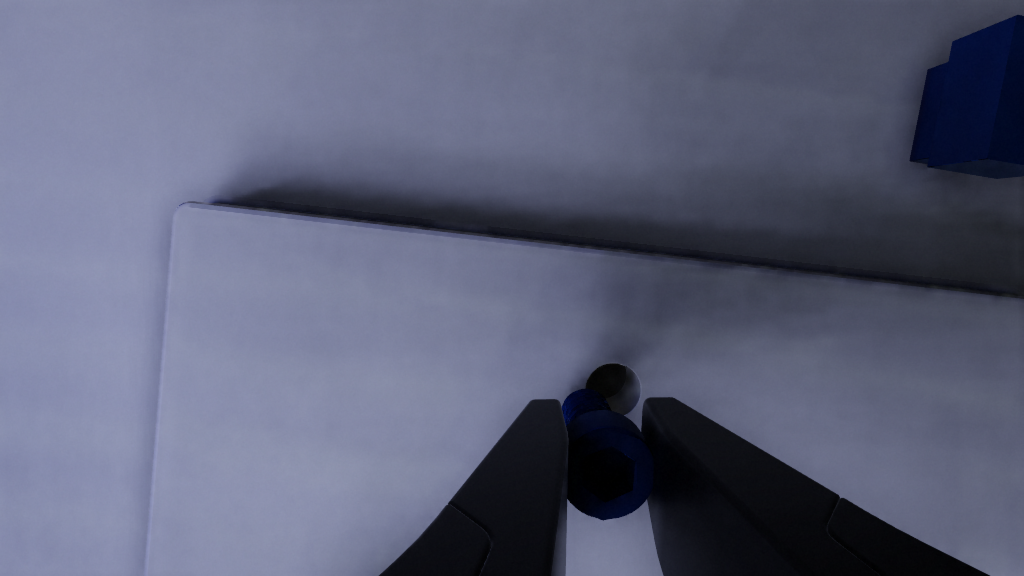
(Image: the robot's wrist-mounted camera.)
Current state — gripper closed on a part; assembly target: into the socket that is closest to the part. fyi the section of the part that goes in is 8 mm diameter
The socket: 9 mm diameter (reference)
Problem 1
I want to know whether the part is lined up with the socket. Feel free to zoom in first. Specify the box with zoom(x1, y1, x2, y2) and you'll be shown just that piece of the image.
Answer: zoom(480, 270, 690, 480)
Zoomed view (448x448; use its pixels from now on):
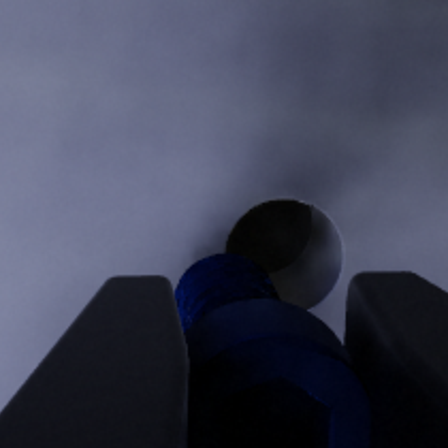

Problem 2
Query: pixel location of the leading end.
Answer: (223, 301)

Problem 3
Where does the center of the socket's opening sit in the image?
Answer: (284, 257)

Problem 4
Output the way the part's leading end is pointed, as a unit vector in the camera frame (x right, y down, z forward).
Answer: [-0.01, -0.12, 0.99]

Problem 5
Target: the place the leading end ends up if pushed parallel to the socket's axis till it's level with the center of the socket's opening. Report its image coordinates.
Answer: (222, 300)

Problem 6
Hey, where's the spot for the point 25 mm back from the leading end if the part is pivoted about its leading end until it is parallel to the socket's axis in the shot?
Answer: (267, 397)

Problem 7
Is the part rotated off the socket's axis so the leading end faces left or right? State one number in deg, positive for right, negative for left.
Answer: 0

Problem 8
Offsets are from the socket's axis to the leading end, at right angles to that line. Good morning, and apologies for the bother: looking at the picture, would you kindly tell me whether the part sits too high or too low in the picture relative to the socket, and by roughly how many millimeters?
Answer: Too low, by 3 mm

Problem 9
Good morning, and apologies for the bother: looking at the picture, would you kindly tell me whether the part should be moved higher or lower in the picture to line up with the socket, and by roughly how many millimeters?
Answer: Higher, by 3 mm

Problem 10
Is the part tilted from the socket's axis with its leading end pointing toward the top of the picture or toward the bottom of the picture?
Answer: up

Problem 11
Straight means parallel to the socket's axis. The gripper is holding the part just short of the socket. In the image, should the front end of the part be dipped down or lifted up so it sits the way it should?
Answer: down
